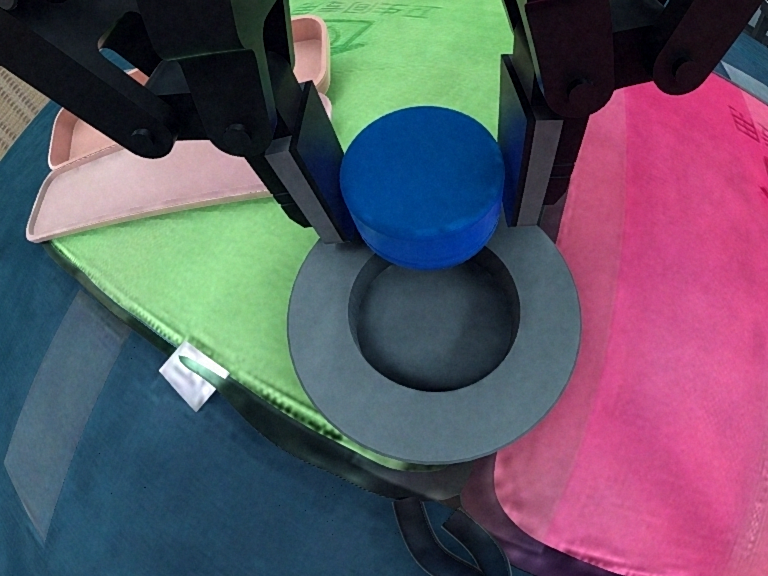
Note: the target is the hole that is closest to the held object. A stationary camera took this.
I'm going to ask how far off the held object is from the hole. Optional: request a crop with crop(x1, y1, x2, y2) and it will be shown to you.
crop(160, 70, 580, 490)
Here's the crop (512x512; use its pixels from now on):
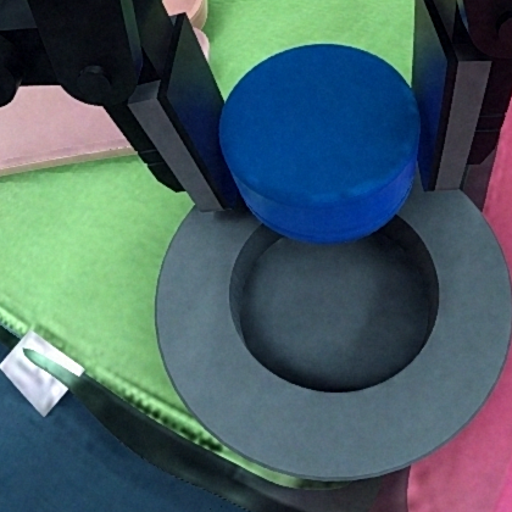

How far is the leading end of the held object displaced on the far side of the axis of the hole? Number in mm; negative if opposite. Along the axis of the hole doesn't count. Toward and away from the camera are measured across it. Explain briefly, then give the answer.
Lower end at (325, 162), hole at (334, 286)
Gap along the axis ≈ 3.5 mm
Pushed straight in, it lands at (325, 171)
Its miss has a component of 114.6 px farther from the camera
Scale that way ≈ 4.0 px/mm
Offset = 114.6 / 4.0 = 28.6 mm
Answer: +28.6

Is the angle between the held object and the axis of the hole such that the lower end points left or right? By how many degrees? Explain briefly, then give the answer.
Lower end at (325, 162)
10 mm back along its center line: (321, 138)
If it were straight, that would be at (324, 132)
The difference has a component of 2.8 px left
At about 4.82 px/mm, that's 2.8 / 4.82 = 0.6 mm
Its top leans asin(0.6 / 10) = 3° that way, so its lower end points right
Answer: 3° right

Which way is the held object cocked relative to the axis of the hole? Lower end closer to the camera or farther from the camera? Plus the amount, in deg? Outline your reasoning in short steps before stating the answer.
Lower end at (325, 162)
10 mm back along its center line: (321, 138)
If it were straight, that would be at (324, 132)
The difference has a component of 4.7 px closer to the camera
At about 3.57 px/mm, that's 4.7 / 3.57 = 1.3 mm
Its top leans asin(1.3 / 10) = 7° that way, so its lower end points farther from the camera
Answer: 7° farther

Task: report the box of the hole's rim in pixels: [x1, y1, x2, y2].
[229, 196, 439, 392]

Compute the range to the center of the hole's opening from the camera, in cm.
9.1 cm

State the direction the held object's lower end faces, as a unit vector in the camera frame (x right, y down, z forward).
[0.18, 0.30, 0.94]

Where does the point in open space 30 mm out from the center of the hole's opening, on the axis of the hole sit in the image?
(335, 205)
